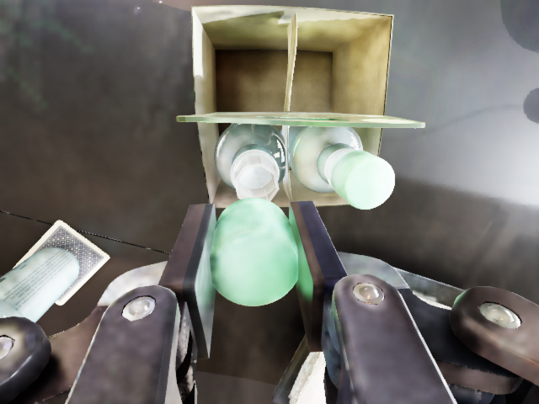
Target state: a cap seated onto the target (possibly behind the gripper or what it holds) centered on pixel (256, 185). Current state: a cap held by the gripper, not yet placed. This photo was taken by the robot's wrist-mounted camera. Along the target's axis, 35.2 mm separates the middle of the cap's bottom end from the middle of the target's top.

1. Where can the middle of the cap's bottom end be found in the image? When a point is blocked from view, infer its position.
x=252, y=231
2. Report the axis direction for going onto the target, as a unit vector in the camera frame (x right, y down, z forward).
[-0.09, -0.32, 0.94]
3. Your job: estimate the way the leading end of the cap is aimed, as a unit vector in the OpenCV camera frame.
[-0.08, -0.36, 0.93]
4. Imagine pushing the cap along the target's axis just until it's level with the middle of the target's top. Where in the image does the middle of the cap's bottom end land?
x=250, y=199
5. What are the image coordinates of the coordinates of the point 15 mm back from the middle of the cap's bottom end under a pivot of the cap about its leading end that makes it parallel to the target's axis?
x=254, y=253
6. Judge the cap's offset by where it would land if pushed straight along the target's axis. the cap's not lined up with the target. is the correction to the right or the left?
to the right
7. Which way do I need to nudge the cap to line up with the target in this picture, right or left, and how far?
Right, 4 mm
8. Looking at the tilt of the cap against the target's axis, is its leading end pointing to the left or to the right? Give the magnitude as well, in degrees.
0°
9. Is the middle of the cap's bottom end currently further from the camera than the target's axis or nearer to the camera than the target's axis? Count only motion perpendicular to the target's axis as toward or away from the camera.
Further
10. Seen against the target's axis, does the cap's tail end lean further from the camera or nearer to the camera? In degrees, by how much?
2° further
